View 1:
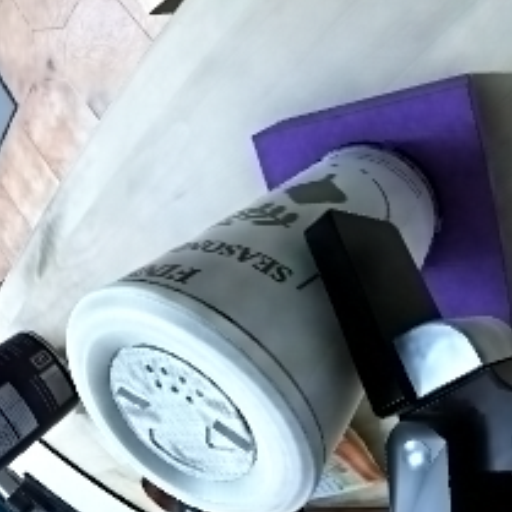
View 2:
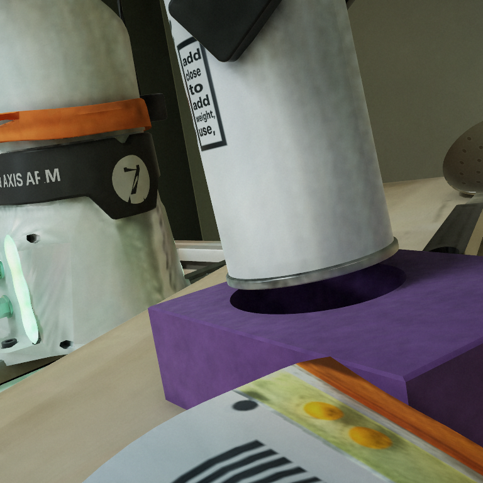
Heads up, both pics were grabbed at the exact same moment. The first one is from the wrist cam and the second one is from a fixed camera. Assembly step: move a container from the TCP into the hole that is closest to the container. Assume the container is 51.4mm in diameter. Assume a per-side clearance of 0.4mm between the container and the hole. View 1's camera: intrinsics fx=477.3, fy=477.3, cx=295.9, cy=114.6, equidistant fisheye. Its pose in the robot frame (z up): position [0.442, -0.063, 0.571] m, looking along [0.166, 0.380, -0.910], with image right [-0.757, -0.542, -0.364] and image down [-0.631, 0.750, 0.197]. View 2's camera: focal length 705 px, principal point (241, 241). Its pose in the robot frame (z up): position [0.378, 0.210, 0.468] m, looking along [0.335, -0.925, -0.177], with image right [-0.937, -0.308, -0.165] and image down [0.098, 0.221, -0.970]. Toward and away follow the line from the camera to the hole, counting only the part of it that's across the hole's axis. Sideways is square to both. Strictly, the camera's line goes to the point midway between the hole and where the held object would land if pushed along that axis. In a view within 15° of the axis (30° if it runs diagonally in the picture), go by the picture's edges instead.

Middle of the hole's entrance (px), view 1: (370, 210)
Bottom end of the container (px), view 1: (365, 215)
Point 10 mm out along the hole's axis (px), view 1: (363, 221)
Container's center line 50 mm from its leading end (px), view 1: (311, 277)
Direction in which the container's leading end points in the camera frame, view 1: [0.40, -0.13, 0.90]
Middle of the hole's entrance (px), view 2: (316, 285)
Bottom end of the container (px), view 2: (312, 264)
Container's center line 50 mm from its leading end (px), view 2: (275, 96)
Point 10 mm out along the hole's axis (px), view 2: (311, 253)
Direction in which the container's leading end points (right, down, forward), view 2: [0.22, 0.97, 0.13]
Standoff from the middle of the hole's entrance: 6 mm
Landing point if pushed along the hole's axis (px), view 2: (315, 285)
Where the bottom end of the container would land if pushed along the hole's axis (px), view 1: (369, 208)

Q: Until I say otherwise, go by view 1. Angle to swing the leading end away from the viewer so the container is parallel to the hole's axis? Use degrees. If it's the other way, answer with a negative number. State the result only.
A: -2.2

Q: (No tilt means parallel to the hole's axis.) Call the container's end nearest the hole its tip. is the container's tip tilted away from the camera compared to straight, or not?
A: yes

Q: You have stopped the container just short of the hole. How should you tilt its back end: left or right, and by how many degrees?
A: Right, 3.9°

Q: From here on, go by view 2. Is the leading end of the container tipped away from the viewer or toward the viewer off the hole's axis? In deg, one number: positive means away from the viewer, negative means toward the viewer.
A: -2.4

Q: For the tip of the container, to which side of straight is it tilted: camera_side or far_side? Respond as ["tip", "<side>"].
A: ["tip", "camera_side"]
